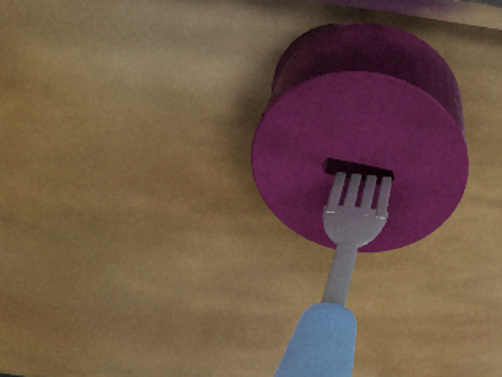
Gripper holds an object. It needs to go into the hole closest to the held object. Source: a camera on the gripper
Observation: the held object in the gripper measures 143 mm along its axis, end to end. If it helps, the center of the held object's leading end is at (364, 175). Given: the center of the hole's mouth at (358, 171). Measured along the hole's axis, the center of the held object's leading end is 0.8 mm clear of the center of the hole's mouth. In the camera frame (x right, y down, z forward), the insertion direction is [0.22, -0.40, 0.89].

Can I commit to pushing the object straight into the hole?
Not yet. Swing the object's rear end 2° right and 3° closer to the camera, pivoting on its leading end. Move the object 2 mm left. Then push it straight in.
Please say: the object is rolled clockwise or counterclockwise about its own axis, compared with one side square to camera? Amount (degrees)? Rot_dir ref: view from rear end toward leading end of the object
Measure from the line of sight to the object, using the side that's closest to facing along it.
8° counterclockwise
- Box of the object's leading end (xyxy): [336, 170, 392, 180]
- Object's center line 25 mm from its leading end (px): (352, 229)
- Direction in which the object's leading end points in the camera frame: [0.26, -0.44, 0.86]
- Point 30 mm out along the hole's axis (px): (347, 233)
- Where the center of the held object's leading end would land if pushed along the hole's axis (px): (364, 174)
